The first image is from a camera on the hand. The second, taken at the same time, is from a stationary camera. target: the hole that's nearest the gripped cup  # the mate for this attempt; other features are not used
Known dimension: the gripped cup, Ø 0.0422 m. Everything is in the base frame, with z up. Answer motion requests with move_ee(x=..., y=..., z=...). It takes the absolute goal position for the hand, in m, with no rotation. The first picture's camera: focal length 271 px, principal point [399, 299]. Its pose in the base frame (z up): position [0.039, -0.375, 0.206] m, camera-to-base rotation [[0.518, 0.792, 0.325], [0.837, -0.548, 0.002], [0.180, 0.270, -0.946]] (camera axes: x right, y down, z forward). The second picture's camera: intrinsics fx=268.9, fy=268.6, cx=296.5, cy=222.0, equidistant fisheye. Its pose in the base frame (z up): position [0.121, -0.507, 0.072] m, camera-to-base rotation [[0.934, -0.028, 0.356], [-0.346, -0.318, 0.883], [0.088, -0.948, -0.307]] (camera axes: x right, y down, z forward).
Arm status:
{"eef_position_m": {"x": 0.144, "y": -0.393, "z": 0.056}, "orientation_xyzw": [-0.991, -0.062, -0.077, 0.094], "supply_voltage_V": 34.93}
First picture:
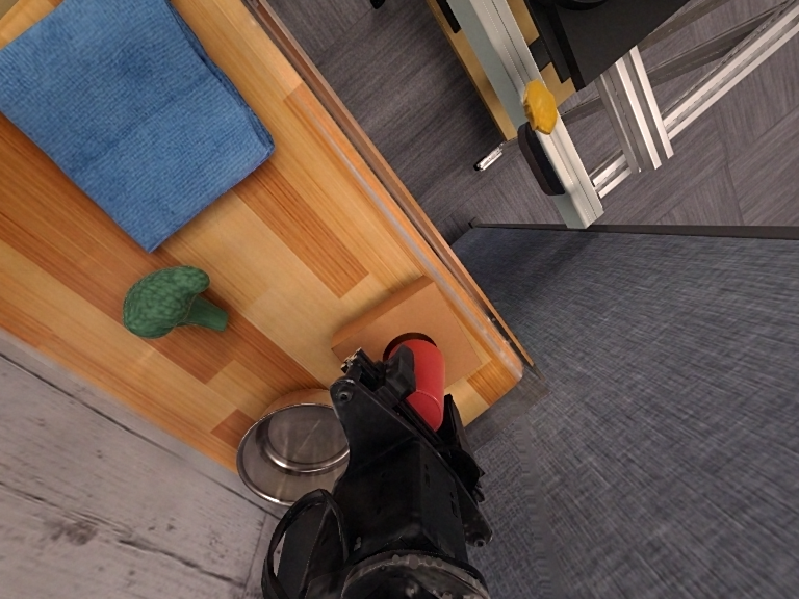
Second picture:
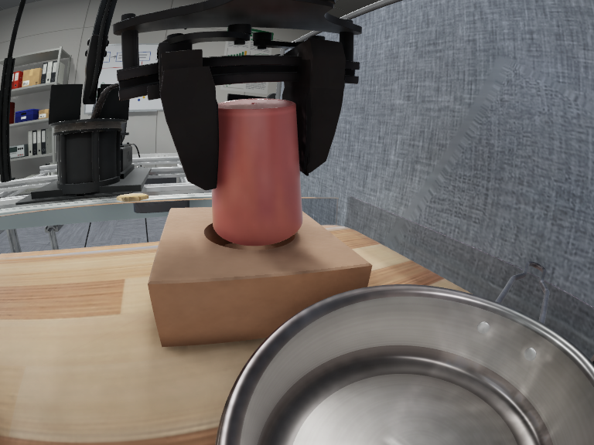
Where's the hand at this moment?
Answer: {"x": 0.144, "y": -0.393, "z": 0.056}

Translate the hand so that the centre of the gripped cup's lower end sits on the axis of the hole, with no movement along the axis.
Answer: move_ee(x=0.140, y=-0.394, z=0.056)
